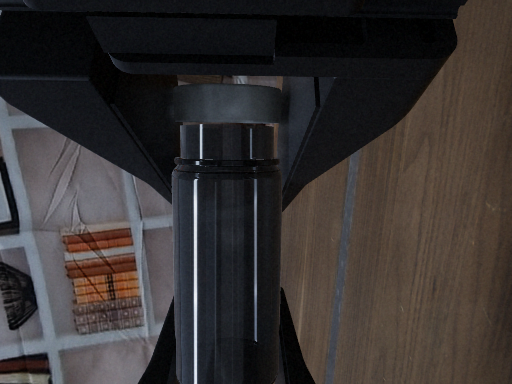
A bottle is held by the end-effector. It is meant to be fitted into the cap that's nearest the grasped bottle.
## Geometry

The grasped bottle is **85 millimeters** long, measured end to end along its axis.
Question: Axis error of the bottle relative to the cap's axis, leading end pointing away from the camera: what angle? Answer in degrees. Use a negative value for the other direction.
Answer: 3
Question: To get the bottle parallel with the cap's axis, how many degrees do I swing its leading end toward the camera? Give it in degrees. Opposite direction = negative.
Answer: 3
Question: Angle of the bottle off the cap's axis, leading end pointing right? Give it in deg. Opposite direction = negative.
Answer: 0
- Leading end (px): [227, 126]
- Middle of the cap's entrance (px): [227, 122]
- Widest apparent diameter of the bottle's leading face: 93 px
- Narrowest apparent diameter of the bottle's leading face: 4 px
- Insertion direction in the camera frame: [0.01, -0.98, -0.18]
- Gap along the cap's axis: 1.3 mm
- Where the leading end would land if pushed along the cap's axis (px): [227, 122]
